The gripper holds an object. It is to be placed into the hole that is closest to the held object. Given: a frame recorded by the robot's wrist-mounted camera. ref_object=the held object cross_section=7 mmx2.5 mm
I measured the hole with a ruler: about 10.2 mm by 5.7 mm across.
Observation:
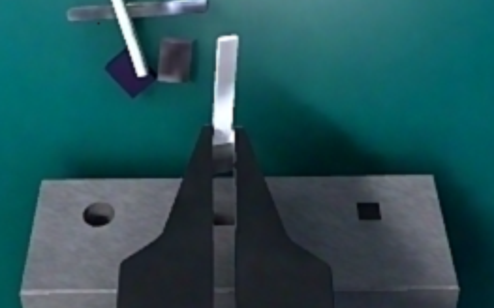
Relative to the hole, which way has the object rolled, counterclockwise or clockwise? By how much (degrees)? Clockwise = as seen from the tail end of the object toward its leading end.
counterclockwise, 16°
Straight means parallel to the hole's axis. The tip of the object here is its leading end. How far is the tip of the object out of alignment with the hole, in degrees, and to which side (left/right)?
4 degrees, left
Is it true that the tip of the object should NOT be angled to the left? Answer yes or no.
yes
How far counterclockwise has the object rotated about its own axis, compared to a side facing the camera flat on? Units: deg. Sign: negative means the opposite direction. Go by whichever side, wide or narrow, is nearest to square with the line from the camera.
19
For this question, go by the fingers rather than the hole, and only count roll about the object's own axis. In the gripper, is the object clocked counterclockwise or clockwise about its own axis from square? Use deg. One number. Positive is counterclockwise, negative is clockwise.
16
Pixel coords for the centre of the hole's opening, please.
[233, 212]
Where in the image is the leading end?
[220, 167]
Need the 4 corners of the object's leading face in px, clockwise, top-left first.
[199, 165], [238, 158], [242, 168], [203, 176]
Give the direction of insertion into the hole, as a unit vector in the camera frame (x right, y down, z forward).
[0.02, 0.82, 0.57]
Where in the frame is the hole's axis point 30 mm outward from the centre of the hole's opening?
[231, 87]
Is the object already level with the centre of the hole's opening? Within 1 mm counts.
no
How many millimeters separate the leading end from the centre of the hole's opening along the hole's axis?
12.0 mm
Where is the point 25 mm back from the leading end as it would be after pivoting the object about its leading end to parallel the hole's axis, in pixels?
[217, 55]
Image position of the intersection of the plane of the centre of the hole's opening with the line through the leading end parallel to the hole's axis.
[222, 214]
